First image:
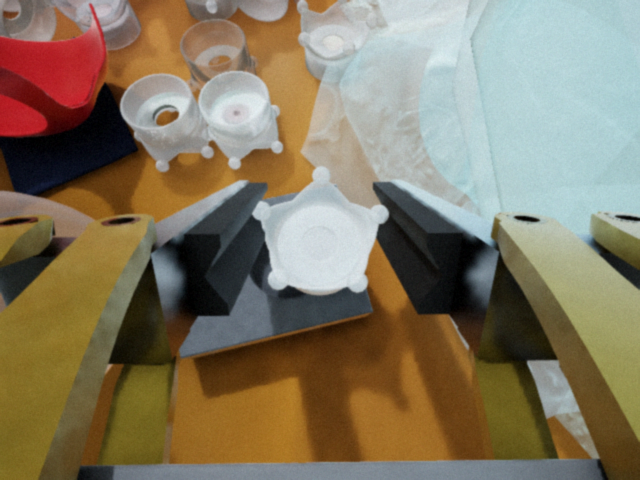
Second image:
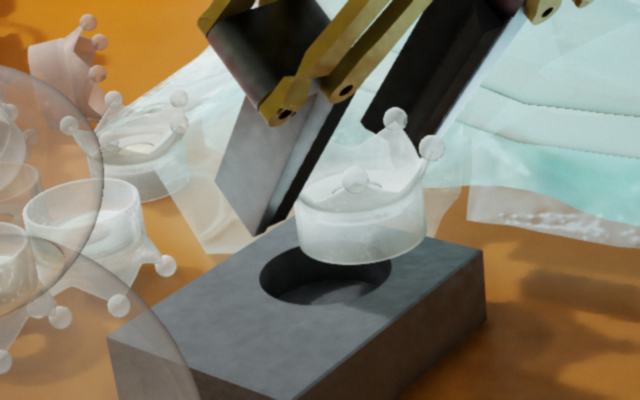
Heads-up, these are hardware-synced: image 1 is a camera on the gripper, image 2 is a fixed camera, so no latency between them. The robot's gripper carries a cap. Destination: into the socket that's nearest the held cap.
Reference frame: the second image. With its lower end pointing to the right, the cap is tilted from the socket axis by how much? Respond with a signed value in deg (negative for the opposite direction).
1

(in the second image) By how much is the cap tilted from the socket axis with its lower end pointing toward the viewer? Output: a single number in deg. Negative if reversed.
1

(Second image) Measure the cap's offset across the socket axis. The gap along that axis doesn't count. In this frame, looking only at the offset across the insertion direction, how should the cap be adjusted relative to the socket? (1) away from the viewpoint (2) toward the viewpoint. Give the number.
2

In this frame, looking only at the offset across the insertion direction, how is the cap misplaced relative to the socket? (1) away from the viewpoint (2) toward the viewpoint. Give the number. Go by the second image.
1
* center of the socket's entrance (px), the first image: (287,257)
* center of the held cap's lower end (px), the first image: (319,253)
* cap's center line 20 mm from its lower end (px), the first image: (319,238)
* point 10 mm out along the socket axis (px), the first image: (285,251)
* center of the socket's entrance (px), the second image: (325,271)
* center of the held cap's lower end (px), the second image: (363,235)
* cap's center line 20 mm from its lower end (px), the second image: (355,174)
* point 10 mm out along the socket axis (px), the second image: (321,241)
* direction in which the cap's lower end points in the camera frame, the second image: [0.12, 0.91, 0.40]
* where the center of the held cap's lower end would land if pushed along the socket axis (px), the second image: (364,252)
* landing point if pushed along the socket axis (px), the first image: (319,257)
